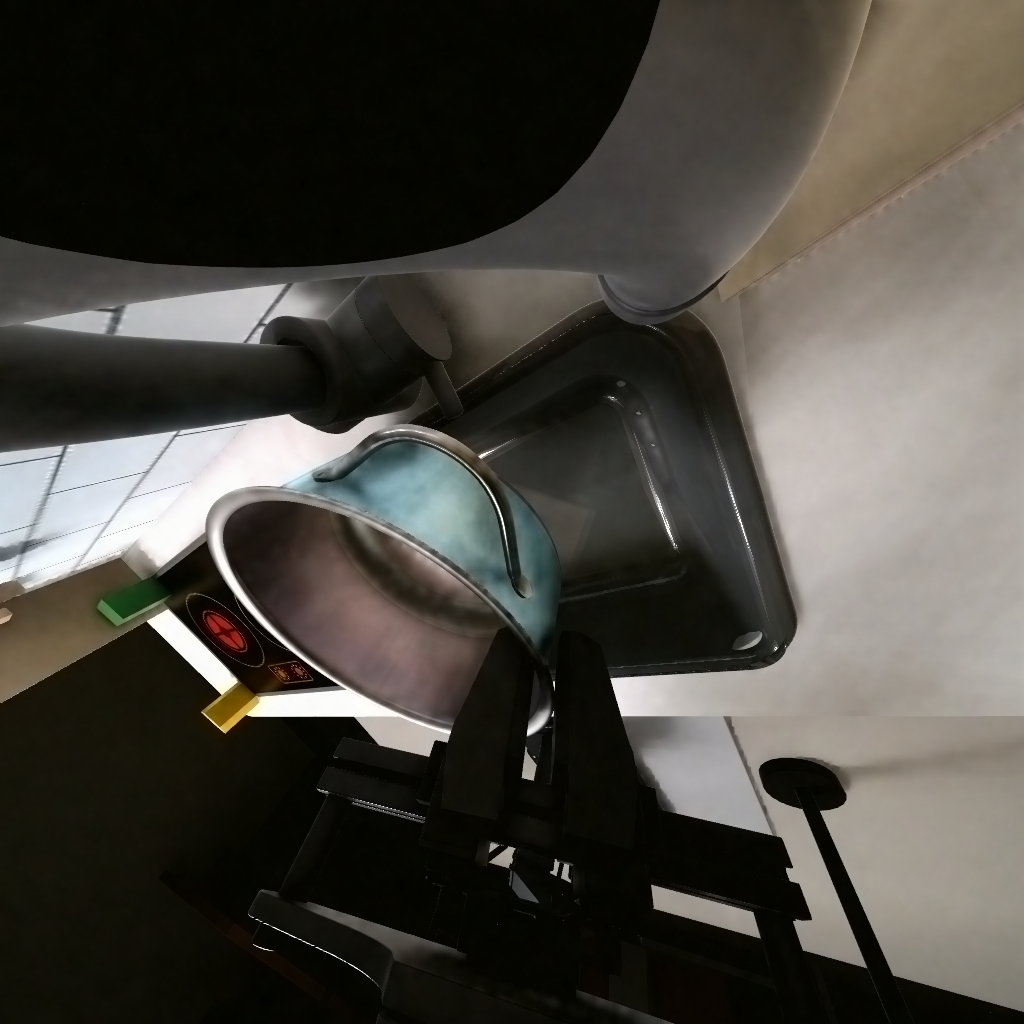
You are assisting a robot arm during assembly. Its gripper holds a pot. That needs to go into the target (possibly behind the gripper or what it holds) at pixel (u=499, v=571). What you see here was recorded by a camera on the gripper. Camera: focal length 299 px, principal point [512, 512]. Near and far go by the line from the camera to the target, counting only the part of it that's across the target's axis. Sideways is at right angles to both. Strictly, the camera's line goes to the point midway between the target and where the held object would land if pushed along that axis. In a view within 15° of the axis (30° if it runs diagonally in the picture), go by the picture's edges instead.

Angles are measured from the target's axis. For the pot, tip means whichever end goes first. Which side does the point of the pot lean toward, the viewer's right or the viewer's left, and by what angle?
The viewer's left, 5°
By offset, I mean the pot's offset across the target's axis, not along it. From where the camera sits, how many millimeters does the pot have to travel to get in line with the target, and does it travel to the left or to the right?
29.0 mm, to the right
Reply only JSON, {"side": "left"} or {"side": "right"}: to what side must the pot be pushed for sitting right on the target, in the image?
{"side": "right"}
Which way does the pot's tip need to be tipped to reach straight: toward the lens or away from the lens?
Away from the lens, by 7°.
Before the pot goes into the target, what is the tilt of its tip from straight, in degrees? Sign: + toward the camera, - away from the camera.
+7°
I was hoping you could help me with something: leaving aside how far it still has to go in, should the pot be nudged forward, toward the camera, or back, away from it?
back
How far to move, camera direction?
14.0 mm away from the camera.
